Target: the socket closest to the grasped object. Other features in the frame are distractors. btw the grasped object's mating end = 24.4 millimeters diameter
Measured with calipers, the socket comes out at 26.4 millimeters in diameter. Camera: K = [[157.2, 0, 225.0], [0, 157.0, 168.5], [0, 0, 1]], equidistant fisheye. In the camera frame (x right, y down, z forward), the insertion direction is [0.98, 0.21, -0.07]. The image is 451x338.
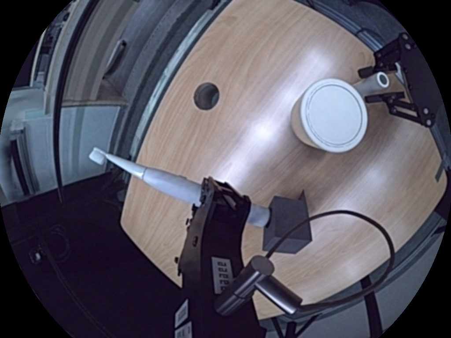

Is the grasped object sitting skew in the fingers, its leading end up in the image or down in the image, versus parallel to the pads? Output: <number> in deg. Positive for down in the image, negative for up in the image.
0
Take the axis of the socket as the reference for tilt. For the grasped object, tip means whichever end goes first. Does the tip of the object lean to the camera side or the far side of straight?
It leans to the far side, by 15°.
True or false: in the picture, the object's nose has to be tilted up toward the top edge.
True
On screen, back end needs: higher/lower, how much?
Lower, 6°
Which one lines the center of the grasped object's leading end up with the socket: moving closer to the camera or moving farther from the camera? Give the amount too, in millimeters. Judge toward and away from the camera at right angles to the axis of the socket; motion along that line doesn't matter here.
Can't tell exactly from this view: probably between 13.0 mm closer and 6.0 mm farther. I'd look again from closer, or from another side.
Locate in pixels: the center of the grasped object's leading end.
[264, 217]
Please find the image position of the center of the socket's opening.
[268, 217]
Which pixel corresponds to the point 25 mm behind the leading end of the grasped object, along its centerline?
[246, 211]
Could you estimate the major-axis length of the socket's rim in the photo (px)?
21
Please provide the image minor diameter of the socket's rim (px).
6
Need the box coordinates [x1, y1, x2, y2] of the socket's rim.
[265, 207, 272, 228]
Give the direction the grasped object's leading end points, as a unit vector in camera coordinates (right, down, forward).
[0.92, 0.36, 0.15]
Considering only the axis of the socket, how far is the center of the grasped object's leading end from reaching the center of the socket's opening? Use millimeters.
6.3 mm
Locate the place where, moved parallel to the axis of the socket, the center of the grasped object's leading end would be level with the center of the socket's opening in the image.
[269, 218]
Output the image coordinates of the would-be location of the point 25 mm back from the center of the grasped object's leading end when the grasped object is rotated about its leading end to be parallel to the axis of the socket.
[244, 213]
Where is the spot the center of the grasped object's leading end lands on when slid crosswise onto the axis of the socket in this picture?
[263, 217]
